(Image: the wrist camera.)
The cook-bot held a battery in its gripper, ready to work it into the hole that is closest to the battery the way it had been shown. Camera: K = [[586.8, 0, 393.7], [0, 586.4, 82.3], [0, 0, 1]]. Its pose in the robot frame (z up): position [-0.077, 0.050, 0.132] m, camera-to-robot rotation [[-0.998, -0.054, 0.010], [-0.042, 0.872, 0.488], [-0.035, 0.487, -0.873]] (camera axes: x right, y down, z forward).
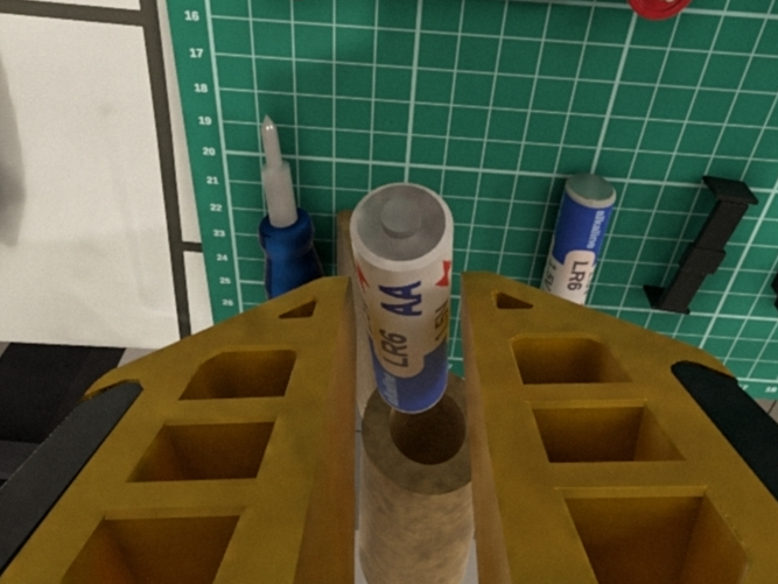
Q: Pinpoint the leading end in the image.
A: [411, 376]
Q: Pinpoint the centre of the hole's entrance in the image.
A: [427, 424]
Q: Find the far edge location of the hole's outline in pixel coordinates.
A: [430, 388]
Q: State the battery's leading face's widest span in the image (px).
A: 75
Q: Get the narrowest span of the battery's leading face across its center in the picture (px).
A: 71
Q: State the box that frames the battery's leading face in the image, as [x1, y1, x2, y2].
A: [376, 340, 447, 415]
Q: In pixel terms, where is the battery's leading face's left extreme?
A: [376, 371]
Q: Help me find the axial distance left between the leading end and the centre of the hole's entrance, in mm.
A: 16.2
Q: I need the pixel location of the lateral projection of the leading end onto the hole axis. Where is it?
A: [433, 371]
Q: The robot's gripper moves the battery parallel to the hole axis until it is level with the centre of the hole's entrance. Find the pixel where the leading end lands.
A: [406, 428]
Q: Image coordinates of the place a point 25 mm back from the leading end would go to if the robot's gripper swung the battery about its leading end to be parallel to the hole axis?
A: [420, 278]
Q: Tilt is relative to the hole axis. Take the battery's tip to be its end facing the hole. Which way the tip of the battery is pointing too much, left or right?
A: It points too much to the right.
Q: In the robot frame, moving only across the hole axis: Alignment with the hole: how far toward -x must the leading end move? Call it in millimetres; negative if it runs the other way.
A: 4.0
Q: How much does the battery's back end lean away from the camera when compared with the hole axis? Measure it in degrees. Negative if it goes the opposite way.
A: -14
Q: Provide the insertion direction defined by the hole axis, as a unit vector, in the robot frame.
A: [0.00, 1.00, 0.00]
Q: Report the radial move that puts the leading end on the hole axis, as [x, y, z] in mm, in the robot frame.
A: [-4.0, 0.0, -1.1]
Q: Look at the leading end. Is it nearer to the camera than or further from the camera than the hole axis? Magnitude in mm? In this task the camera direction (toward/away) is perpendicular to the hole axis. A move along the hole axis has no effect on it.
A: 1.6 mm nearer
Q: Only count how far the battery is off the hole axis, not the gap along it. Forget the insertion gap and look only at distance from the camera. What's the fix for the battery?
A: Move it away from the camera.
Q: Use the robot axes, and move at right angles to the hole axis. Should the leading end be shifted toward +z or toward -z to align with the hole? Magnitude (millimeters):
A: 1.1 mm -z
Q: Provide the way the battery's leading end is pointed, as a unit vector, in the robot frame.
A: [-0.08, 0.97, -0.24]
